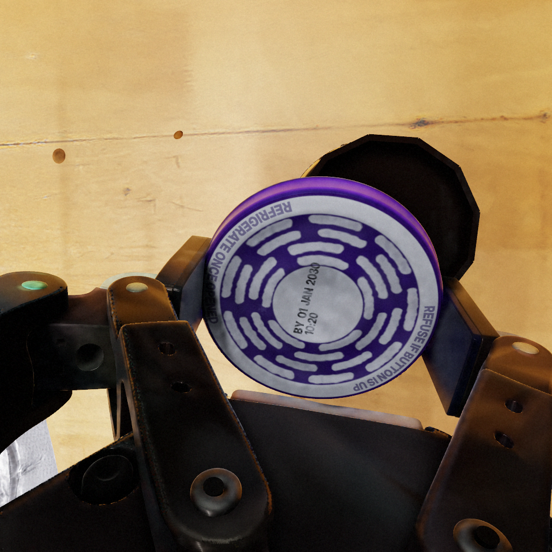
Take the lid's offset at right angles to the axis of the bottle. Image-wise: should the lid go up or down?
Up
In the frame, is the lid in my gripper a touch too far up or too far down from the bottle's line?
down
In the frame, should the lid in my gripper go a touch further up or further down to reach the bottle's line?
up
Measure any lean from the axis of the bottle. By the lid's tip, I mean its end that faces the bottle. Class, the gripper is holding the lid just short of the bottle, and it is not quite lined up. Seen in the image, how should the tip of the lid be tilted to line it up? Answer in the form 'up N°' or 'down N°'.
down 24°
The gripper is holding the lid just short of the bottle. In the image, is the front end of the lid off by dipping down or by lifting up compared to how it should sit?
up
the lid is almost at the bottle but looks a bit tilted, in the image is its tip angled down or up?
its tip is angled up.
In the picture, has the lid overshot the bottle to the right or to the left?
It has overshot to the left.
